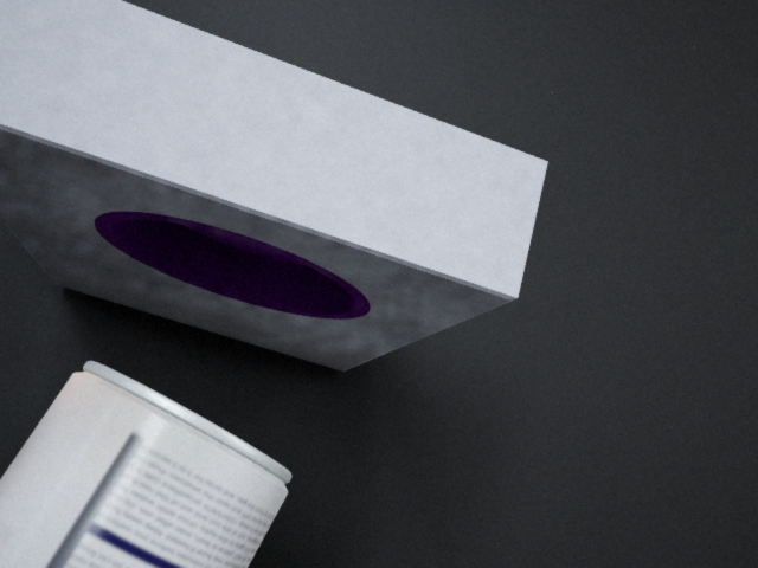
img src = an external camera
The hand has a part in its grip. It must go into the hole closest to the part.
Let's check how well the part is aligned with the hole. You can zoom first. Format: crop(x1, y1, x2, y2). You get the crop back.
crop(0, 100, 460, 560)
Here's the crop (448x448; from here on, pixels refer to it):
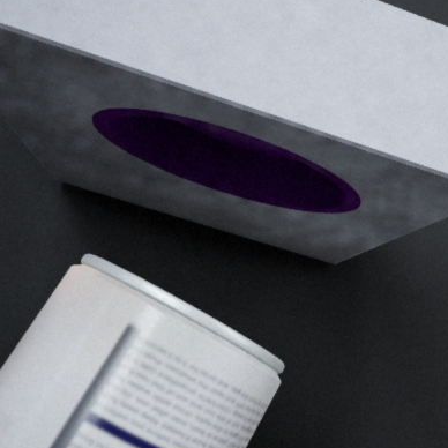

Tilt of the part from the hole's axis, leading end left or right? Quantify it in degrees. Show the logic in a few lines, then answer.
Leading end at (187, 310)
30 mm back along its center line: (120, 420)
If it were straight, that would be at (148, 430)
The difference has a component of 29.1 px left
At about 4.19 px/mm, that's 29.1 / 4.19 = 6.9 mm
Its tail end leans asin(6.9 / 30) = 13° that way, so its leading end points right
Final answer: right, 13°

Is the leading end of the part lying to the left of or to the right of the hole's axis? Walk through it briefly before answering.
Leading end at (187, 310), hole at (229, 167)
Gap along the axis ≈ 37.7 mm
Pushed straight in, it lands at (232, 173)
Its miss has a component of 4.8 px right
Scale that way ≈ 3.83 px/mm
Offset = 4.8 / 3.83 = 1.3 mm
Final answer: right

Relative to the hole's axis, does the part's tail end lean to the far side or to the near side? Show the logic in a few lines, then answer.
If it were straight, the part would be seen about 89° from end-on
It's seen about 87° from end-on
Its tail end leans 89 - 87 = 2° to the near side, so its leading end points to the far side
Final answer: near side

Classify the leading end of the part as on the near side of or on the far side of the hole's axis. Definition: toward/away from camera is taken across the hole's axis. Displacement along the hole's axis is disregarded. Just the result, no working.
far side

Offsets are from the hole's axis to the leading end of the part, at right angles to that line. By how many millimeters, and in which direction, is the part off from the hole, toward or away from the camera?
6.3 mm away from the camera

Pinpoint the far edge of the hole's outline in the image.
(222, 189)

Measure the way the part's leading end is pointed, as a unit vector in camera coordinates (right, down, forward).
[0.46, -0.83, 0.32]

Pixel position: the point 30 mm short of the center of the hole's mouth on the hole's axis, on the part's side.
(192, 278)

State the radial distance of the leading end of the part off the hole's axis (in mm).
6.5 mm
